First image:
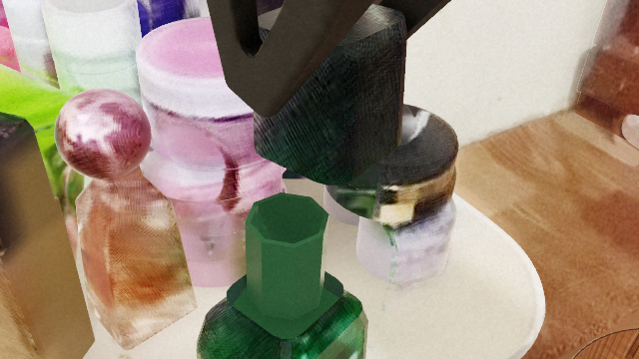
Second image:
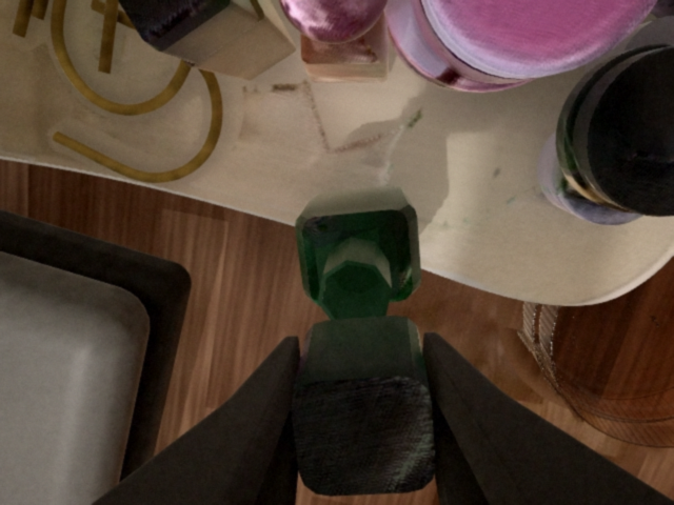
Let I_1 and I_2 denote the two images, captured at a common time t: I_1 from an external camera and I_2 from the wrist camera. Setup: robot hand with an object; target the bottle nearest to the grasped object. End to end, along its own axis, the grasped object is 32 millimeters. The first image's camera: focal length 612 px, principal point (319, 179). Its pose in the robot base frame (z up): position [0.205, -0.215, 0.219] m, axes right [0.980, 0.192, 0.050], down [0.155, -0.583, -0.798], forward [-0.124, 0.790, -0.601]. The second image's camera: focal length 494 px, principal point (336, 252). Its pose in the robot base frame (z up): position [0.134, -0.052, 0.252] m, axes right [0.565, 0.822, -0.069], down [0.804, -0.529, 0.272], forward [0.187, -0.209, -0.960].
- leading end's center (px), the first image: (328, 143)
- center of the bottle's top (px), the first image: (287, 218)
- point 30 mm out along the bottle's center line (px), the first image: (289, 128)
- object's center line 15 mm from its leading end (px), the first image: (328, 88)
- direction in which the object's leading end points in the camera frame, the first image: [0.00, 0.83, 0.56]
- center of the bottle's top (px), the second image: (354, 295)
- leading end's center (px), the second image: (364, 369)
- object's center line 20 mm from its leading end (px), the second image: (364, 407)
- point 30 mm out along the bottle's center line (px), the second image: (350, 337)
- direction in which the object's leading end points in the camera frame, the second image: [0.06, -0.20, 0.98]
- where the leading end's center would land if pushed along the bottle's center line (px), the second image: (366, 324)
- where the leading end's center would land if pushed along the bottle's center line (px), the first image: (321, 230)

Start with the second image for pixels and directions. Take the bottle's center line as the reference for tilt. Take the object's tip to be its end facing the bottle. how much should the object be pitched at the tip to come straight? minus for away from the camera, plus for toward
+4°

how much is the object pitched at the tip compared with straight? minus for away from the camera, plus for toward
-4°

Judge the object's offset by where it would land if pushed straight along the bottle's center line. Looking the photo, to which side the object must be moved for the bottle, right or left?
Left

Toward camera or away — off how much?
10 mm away from the camera.

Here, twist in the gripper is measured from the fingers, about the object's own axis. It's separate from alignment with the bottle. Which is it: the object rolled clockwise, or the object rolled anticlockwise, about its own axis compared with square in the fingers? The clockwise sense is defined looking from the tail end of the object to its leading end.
anticlockwise

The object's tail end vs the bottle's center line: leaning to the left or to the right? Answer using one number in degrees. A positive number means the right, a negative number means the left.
0
